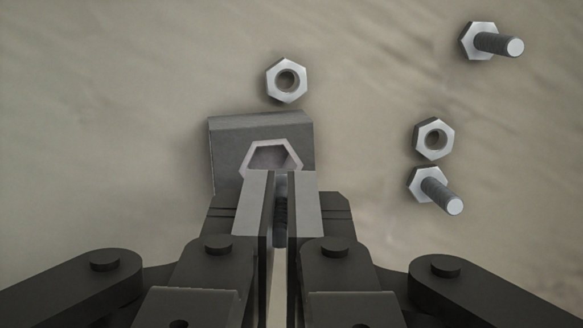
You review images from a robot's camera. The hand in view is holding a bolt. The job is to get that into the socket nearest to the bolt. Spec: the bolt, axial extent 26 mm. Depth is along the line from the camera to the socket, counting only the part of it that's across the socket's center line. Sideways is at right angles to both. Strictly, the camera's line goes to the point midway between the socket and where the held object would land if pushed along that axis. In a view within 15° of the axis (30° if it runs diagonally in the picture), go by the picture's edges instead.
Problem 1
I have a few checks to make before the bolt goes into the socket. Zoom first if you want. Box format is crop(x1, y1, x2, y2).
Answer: crop(230, 110, 390, 270)
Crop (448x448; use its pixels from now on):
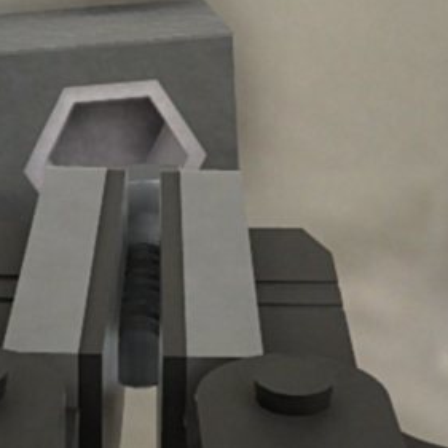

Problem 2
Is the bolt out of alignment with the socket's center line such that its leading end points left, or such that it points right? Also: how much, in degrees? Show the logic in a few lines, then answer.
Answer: Leading end at (145, 222)
20 mm back along its center line: (141, 321)
If it were straight, that would be at (178, 293)
The difference has a component of 45.6 px left
At about 12.29 px/mm, that's 45.6 / 12.29 = 3.7 mm
Its tail end leans asin(3.7 / 20) = 11° that way, so its leading end points right
So: 11 deg right

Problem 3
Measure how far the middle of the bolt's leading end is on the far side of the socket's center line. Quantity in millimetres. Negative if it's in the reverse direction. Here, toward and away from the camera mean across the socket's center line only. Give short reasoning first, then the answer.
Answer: Leading end at (145, 222), socket at (115, 162)
Gap along the axis ≈ 20.9 mm
Pushed straight in, it lands at (118, 163)
Its miss has a component of 1.1 px away from the camera
Scale that way ≈ 9.38 px/mm
Offset = 1.1 / 9.38 = 0.1 mm
So: +0.1

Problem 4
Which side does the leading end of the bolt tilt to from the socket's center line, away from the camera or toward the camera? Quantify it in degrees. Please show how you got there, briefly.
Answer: Leading end at (145, 222)
20 mm back along its center line: (141, 321)
If it were straight, that would be at (178, 293)
The difference has a component of 11.0 px away from the camera
At about 11.48 px/mm, that's 11.0 / 11.48 = 1.0 mm
Its tail end leans asin(1.0 / 20) = 3° that way, so its leading end points toward the camera
So: 3 deg toward

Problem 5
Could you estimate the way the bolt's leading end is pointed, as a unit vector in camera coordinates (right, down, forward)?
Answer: [0.01, -0.37, 0.93]

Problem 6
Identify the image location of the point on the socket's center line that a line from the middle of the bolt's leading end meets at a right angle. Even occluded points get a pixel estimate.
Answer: (142, 222)
